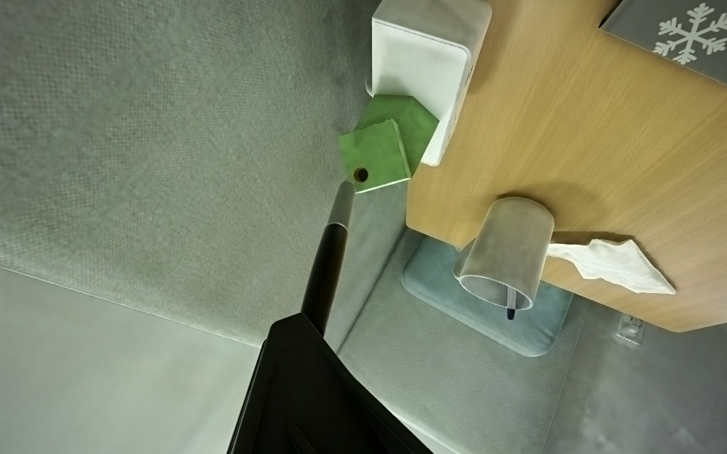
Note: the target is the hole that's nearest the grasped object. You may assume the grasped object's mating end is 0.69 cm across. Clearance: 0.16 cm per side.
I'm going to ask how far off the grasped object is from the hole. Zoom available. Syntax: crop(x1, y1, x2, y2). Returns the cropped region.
crop(310, 130, 410, 230)
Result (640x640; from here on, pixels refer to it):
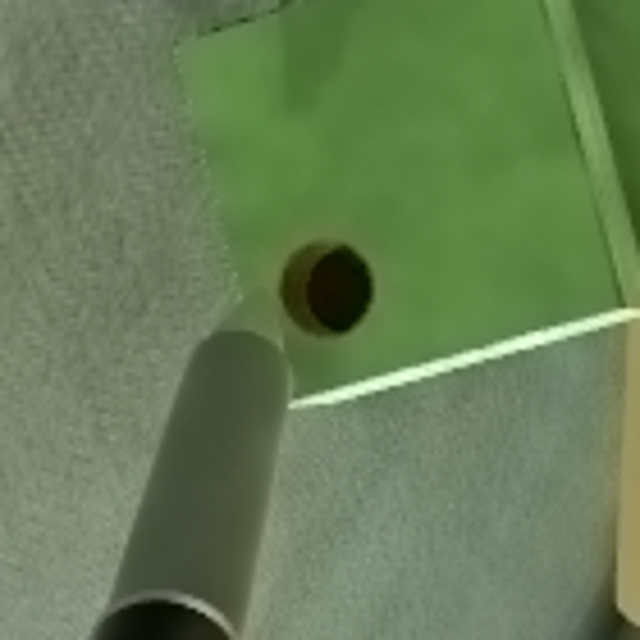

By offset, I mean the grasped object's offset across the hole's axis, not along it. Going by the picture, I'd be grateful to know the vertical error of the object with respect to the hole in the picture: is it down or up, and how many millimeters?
Down, 1.1 mm

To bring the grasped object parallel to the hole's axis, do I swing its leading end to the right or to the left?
right

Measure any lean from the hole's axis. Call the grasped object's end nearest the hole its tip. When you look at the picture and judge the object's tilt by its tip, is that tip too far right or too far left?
The tip is too far left.

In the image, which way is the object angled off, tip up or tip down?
Tip up

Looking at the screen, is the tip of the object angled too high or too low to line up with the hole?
Too high

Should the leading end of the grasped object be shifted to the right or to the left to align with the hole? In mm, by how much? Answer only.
right, 2.6 mm

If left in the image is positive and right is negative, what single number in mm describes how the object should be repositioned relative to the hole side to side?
-2.6 mm

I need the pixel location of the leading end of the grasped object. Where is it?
(260, 295)

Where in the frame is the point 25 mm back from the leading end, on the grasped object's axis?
(231, 408)

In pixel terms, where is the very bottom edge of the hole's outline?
(325, 335)

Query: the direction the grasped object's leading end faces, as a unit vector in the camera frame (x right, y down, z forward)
[0.08, -0.53, 0.84]

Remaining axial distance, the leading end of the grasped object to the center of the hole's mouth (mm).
Hard to tell when looking along the axis: about 1 to 28 mm. A look from the side would settle it.

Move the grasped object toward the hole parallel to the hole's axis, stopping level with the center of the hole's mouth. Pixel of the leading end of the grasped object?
(302, 298)

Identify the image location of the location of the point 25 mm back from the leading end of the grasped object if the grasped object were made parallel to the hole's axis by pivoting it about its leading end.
(187, 290)

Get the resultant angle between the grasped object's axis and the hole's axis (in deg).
27°
